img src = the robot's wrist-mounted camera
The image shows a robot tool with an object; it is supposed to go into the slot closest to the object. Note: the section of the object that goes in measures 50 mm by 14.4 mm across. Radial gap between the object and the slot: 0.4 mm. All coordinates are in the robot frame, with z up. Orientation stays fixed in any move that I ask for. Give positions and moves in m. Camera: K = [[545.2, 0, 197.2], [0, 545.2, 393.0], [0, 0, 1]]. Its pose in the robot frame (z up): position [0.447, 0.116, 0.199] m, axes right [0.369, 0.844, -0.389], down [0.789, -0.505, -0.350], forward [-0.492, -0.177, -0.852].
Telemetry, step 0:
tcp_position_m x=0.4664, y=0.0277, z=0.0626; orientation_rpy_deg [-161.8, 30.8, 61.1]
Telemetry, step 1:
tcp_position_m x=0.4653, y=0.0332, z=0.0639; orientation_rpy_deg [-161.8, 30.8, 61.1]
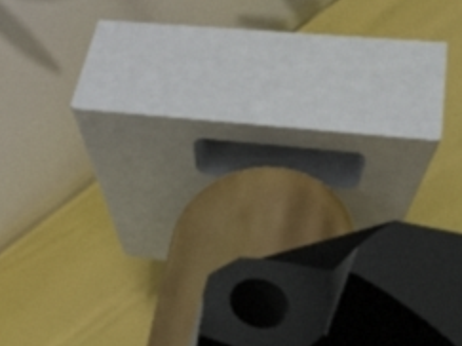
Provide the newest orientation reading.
[-161.8, 30.8, 61.1]
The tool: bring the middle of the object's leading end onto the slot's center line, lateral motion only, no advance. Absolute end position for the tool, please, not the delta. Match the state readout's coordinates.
x=0.4644, y=0.0320, z=0.0603
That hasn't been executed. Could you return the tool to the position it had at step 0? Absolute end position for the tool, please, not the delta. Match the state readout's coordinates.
x=0.4664, y=0.0277, z=0.0626
